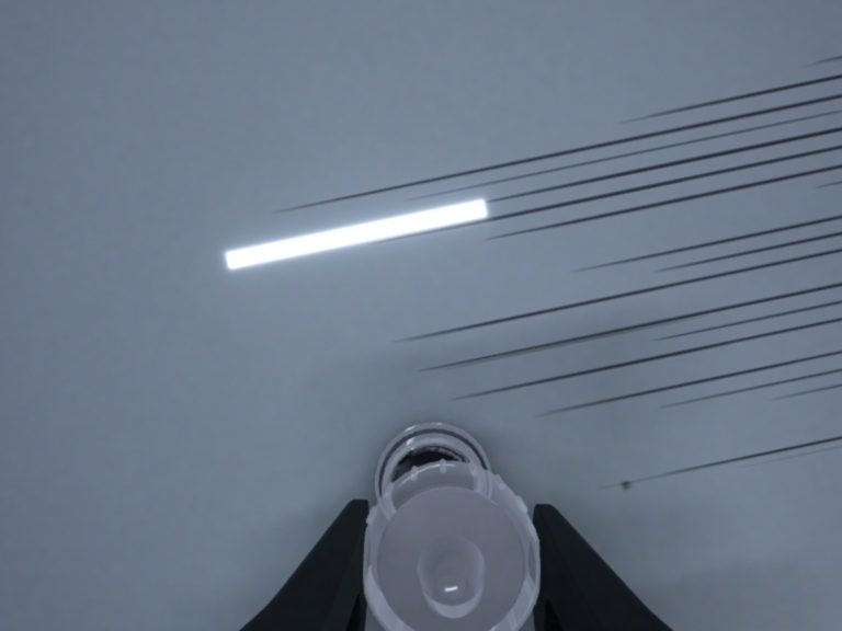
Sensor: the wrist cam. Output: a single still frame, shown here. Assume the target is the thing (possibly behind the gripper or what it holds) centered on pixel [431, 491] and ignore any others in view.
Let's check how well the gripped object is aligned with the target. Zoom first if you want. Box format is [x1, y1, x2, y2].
[260, 301, 590, 631]
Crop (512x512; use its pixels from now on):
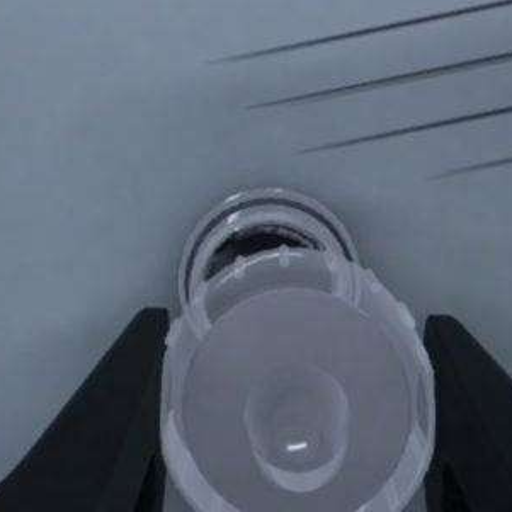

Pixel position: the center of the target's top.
(266, 294)

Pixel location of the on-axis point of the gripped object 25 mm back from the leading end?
(301, 464)

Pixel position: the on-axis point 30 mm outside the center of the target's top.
(272, 373)

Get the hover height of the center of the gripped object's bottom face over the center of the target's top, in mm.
35.5 mm

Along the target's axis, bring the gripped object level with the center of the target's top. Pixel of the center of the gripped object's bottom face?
(281, 283)

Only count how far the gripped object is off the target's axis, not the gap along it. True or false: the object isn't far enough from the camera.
True

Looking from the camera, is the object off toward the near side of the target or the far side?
Near side

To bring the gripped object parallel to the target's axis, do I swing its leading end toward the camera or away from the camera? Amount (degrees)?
Toward, 6°
